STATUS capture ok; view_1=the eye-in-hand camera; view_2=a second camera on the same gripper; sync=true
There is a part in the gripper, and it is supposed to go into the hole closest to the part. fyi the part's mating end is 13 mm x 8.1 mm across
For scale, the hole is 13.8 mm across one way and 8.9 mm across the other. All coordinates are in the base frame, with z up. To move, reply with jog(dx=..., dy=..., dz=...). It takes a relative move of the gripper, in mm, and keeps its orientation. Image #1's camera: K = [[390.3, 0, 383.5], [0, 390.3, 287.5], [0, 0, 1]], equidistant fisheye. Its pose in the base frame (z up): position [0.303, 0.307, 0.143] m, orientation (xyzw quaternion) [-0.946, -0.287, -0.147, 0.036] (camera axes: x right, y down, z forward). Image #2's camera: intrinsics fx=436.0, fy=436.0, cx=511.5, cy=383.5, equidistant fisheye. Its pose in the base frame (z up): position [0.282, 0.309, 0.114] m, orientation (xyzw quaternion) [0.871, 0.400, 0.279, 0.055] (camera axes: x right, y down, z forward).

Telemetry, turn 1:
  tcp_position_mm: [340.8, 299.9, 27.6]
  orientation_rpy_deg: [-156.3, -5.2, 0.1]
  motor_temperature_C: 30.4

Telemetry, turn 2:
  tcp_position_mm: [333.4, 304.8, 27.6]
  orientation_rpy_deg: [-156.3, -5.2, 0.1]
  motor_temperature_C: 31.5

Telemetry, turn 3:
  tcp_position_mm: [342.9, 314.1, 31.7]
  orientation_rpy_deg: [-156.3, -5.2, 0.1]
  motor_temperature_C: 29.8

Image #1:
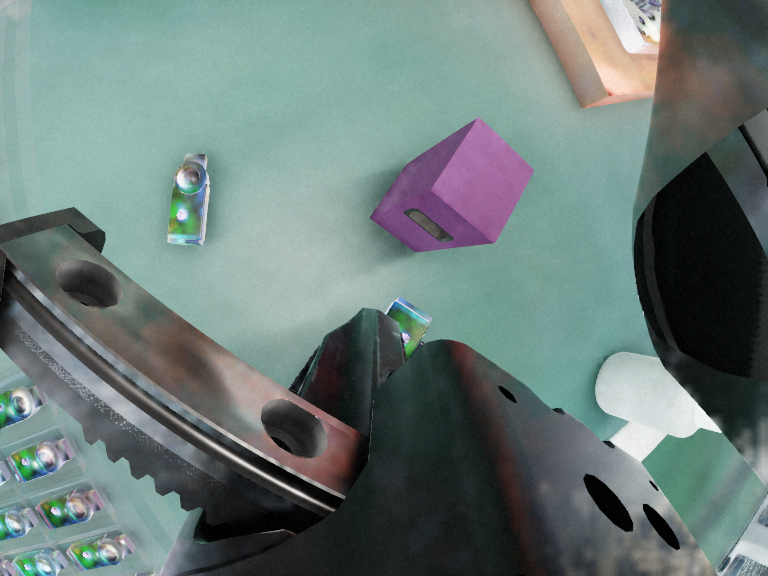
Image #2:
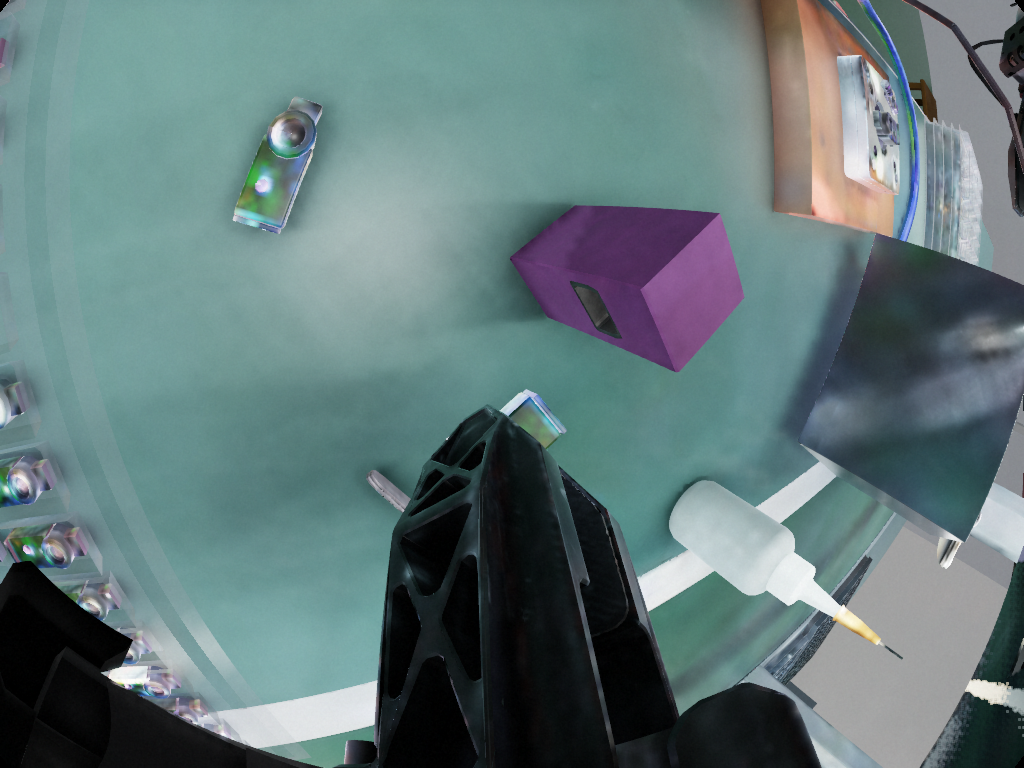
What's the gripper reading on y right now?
314.1

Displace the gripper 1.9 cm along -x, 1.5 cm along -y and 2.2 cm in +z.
jog(dx=-19.0, dy=-15.0, dz=22.0)

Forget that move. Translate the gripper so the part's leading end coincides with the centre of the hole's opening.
jog(dx=-9.5, dy=24.2, dz=-1.9)

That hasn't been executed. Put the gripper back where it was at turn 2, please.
jog(dx=-9.5, dy=-9.3, dz=-4.1)

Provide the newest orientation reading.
[-156.3, -5.2, 0.1]
